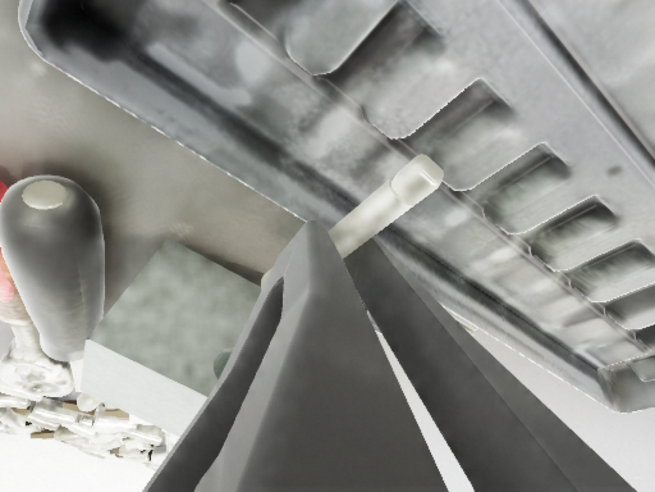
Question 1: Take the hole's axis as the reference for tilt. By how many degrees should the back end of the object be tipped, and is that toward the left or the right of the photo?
7.5°, toward the left.

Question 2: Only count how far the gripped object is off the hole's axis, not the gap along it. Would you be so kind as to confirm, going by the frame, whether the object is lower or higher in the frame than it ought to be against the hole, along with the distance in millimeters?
Higher, 9 mm

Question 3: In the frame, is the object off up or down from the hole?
up

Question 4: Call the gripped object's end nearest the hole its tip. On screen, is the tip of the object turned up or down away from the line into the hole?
up

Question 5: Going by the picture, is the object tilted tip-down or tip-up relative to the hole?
tip-up
